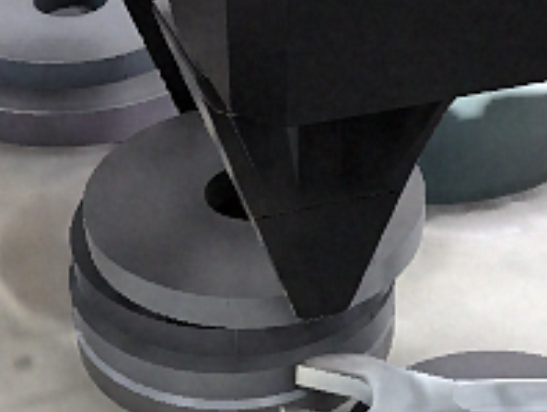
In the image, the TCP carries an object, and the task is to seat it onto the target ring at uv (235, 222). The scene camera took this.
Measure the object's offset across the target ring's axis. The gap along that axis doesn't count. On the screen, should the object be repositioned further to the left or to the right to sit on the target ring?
It should be repositioned further to the left.
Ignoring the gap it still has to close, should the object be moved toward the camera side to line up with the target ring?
No
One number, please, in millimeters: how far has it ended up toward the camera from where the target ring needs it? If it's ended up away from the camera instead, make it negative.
+4.2 mm
